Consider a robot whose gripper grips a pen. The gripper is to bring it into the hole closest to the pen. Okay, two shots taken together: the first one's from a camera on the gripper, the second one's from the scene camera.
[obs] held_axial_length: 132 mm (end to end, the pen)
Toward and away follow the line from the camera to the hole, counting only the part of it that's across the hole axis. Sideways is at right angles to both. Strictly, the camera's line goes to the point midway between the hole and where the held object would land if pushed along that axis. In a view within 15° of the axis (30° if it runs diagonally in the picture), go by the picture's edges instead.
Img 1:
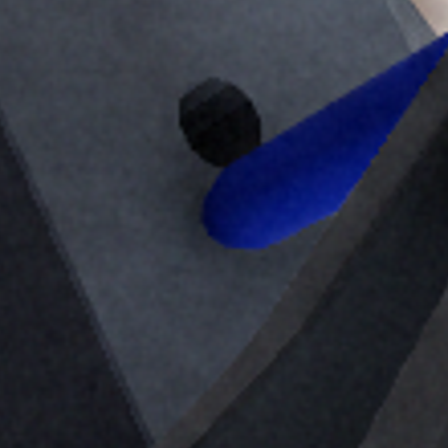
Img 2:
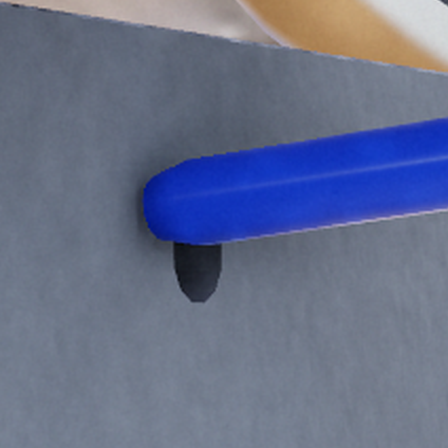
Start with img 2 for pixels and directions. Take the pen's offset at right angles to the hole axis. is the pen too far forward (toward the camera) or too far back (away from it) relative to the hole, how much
too far forward, 8.0 mm

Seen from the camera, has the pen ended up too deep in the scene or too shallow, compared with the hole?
Too shallow

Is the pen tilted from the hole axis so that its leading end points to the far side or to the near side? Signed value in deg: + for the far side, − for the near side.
1

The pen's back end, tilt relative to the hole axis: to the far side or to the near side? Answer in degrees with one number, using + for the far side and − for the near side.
-1

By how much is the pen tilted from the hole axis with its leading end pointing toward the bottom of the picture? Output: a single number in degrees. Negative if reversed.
6

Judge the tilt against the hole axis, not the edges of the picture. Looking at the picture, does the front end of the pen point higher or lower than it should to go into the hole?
lower

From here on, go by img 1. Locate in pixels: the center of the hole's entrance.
[220, 123]

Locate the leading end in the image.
[230, 216]

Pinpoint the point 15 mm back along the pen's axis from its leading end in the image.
[312, 170]

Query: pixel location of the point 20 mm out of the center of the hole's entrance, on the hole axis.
[342, 41]

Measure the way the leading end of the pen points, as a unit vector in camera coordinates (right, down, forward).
[-0.42, 0.33, 0.84]

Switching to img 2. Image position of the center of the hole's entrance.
[197, 256]

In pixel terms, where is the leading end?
[160, 208]

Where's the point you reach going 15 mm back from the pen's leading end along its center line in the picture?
[302, 186]

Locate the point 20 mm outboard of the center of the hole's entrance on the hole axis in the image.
[389, 251]

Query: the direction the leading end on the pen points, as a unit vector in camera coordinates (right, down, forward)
[-0.84, 0.16, 0.52]

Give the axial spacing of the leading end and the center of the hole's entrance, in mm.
1.0 mm

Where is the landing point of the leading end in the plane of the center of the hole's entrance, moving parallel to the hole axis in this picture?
[151, 208]

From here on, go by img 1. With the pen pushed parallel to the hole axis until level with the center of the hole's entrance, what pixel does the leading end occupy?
[225, 219]
